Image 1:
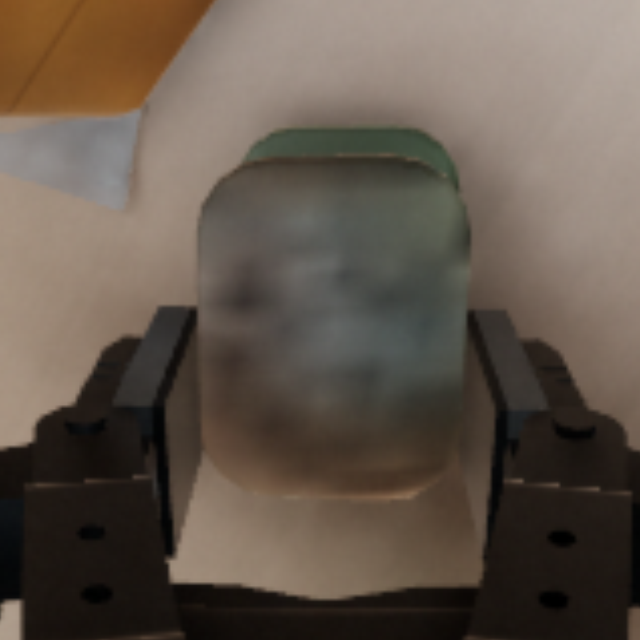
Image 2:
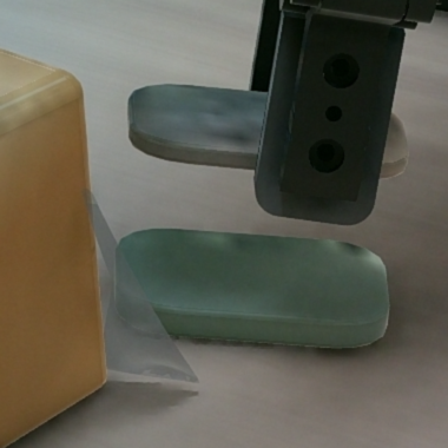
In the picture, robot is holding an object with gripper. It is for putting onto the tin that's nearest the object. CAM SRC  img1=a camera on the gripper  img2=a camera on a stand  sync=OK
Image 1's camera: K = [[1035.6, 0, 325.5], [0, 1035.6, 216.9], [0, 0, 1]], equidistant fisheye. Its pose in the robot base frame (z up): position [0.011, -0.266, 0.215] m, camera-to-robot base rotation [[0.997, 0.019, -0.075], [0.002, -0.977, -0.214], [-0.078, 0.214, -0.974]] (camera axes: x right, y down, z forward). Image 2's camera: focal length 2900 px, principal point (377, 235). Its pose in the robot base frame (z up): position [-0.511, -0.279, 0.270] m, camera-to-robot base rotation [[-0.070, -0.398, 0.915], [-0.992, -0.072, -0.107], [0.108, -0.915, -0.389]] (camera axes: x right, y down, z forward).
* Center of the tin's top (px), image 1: (344, 279)
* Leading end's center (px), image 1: (331, 331)
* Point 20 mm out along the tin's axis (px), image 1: (336, 314)
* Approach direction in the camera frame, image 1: [0.08, -0.21, 0.97]
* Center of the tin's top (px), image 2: (252, 272)
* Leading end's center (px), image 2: (266, 140)
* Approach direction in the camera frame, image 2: [-0.11, 0.91, 0.39]
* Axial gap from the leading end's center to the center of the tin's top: 28 mm
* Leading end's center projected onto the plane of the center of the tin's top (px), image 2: (253, 273)
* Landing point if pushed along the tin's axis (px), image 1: (342, 280)
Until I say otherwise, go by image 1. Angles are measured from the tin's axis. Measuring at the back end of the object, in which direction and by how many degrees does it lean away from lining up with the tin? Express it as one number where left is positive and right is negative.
-4°
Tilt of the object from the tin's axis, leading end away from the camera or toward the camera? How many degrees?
0°
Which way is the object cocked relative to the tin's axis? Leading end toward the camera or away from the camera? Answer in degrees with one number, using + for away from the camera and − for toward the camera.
0
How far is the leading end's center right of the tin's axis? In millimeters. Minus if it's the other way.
0
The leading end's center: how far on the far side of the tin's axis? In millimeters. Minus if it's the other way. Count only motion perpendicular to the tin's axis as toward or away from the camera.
0
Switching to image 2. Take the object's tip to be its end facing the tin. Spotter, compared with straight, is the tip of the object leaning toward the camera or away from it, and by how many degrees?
Toward the camera, 4°
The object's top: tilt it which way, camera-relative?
Toward the camera.
